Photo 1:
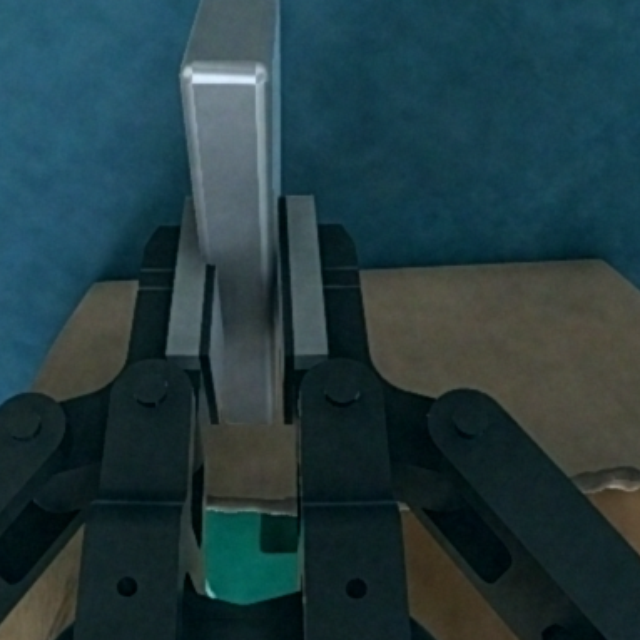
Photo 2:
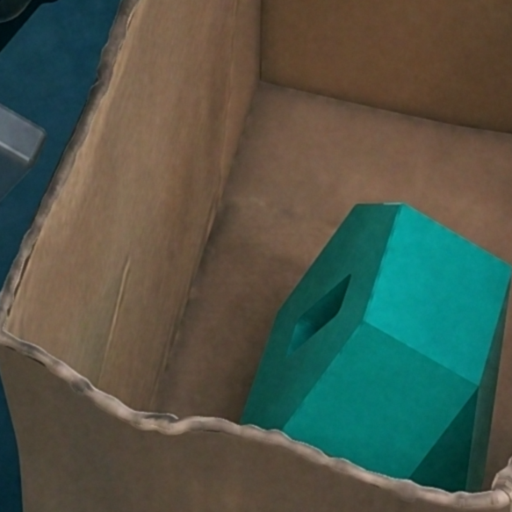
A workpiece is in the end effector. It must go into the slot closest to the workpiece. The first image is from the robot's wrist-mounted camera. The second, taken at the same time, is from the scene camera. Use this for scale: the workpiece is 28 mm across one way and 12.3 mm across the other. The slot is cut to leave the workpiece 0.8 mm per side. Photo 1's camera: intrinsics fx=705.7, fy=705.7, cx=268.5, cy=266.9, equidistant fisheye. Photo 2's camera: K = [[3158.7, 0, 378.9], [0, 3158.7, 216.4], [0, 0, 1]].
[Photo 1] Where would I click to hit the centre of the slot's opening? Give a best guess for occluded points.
[279, 512]
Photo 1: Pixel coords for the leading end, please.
[252, 376]
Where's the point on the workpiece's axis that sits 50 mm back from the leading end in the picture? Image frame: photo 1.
[244, 230]
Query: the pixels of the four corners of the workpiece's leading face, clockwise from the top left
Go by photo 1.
[232, 329], [280, 331], [275, 428], [222, 426]
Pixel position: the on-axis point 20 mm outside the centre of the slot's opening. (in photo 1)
[278, 490]
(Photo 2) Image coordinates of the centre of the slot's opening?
[318, 315]
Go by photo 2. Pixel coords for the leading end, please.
[21, 171]
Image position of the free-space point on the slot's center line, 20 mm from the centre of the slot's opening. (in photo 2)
[253, 278]
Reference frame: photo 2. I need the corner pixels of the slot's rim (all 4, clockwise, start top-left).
[298, 318], [352, 271], [339, 312], [284, 359]
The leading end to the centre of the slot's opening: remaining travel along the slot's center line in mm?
86.4 mm
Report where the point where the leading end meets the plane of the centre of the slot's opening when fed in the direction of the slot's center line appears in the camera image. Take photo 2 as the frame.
[309, 334]
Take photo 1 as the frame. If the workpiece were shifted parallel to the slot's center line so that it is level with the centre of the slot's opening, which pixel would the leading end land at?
[263, 508]
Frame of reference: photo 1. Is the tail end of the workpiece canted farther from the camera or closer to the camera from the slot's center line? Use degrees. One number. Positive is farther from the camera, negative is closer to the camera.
0
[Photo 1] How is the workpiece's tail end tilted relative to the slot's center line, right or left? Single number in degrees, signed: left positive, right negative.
-1
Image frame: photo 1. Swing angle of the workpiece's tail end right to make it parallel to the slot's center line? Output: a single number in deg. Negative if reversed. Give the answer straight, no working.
-1
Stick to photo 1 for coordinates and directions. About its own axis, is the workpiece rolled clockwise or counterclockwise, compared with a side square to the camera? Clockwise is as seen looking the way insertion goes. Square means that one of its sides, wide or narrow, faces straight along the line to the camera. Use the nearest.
Clockwise
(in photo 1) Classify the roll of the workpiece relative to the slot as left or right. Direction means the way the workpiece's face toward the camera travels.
Left
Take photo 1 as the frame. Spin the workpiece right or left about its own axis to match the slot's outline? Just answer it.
Right
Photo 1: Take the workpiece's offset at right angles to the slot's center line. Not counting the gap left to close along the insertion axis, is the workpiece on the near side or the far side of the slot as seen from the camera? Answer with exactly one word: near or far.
far
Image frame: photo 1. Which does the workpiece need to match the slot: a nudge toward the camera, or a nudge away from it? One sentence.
It needs a nudge toward the camera.
